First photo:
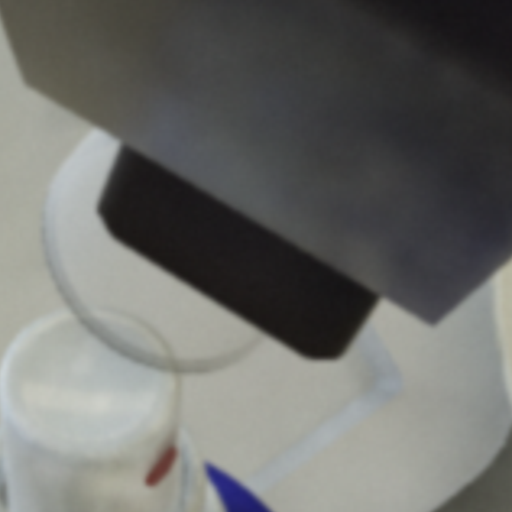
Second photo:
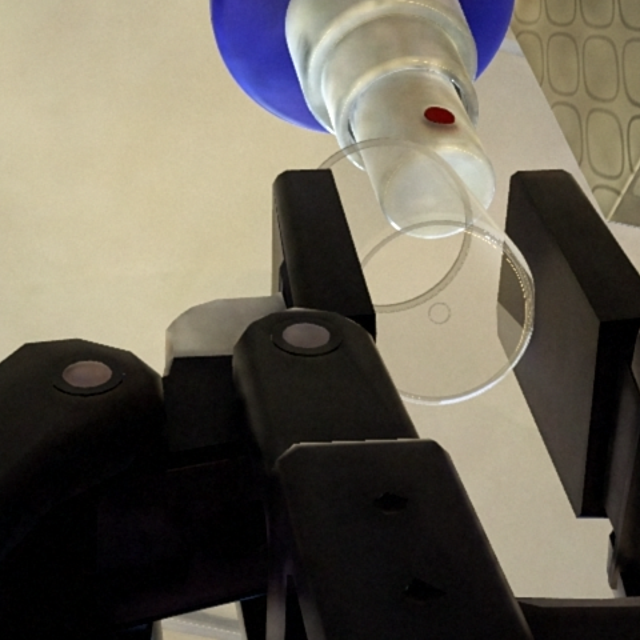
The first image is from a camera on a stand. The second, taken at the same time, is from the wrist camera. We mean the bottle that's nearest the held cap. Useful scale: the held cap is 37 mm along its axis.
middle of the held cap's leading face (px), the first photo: (167,248)
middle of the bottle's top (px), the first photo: (90,377)
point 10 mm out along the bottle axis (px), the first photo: (90,314)
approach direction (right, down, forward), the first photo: [0.00, 0.58, 0.82]
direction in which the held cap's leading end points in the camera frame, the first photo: [-0.36, 0.42, 0.84]
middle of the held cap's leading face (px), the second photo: (383,225)
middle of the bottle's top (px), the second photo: (439,194)
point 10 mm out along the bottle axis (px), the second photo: (456,239)
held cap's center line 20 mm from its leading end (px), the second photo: (410,268)
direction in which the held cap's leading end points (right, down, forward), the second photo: [-0.04, -0.19, 0.98]
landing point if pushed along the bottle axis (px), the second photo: (370,184)
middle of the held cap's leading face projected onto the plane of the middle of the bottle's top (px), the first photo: (164,307)

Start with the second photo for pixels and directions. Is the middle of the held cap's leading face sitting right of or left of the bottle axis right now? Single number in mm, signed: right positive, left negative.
-8

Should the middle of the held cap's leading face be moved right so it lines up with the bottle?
yes

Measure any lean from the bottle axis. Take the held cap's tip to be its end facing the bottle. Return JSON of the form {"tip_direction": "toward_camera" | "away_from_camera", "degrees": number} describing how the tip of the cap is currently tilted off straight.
{"tip_direction": "away_from_camera", "degrees": 22}

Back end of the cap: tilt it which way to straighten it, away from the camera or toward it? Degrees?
Away from the camera, 22°

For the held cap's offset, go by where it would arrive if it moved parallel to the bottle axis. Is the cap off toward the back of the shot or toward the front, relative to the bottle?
Toward the front

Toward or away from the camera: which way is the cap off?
Toward the camera

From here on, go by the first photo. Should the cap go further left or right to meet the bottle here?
left

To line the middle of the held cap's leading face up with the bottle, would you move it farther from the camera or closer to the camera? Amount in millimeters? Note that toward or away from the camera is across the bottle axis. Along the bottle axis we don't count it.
8 mm closer

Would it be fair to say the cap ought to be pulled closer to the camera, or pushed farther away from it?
pulled
